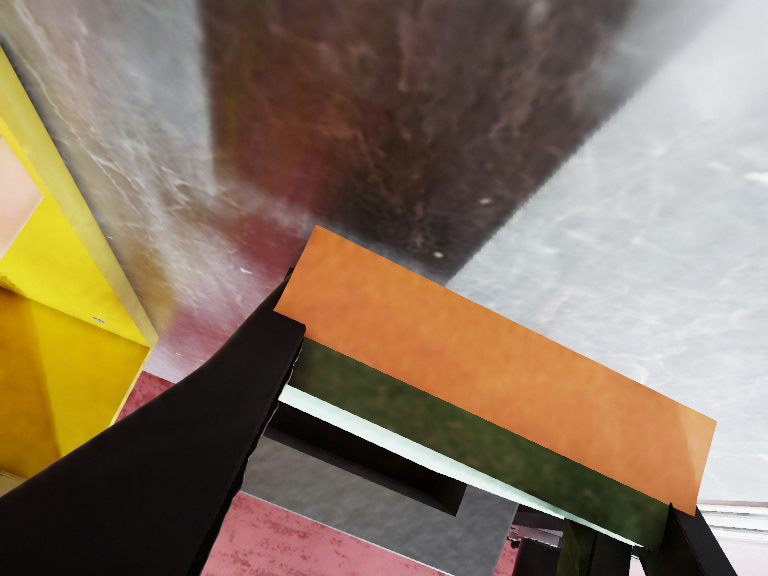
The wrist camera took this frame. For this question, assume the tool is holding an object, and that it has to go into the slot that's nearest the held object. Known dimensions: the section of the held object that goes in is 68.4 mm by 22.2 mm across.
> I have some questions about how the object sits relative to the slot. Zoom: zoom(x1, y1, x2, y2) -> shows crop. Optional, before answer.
zoom(210, 156, 630, 576)
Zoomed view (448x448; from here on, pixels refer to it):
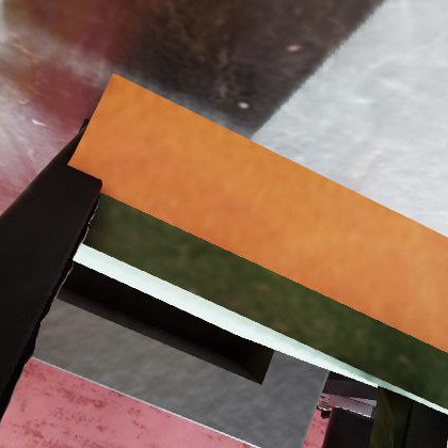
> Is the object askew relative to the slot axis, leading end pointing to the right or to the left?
left
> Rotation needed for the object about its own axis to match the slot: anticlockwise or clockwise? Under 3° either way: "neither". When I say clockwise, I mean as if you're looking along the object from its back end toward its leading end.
neither
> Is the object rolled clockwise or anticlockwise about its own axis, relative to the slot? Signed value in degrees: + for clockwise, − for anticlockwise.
1.0
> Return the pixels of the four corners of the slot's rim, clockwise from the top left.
(88, 225), (289, 312), (261, 384), (55, 299)
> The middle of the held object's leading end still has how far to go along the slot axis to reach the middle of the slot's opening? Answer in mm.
Can't tell exactly from nearly end-on: roughly 0 to 17 mm. A side view would settle it.
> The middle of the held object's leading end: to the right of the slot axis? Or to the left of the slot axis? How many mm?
8 mm left
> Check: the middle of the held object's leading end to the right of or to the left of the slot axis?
left
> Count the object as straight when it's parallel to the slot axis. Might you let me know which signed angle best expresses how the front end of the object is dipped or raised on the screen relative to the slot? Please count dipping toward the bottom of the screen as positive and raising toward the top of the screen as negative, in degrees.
+4.1°
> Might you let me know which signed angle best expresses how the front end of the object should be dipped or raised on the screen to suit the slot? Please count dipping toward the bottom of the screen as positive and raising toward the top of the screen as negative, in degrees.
-4.1°
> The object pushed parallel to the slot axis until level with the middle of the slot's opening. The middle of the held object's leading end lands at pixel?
(150, 254)
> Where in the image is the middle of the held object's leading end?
(153, 256)
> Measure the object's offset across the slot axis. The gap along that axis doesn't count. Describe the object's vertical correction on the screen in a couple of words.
Move it down
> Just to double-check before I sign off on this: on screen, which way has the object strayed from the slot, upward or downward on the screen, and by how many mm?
Upward, 16 mm
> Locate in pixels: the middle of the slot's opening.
(176, 306)
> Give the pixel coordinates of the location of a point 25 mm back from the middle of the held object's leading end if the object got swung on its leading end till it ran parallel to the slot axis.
(166, 263)
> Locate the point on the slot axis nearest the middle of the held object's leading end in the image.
(180, 310)
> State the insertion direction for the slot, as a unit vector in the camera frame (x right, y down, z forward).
[-0.18, 0.10, 0.98]
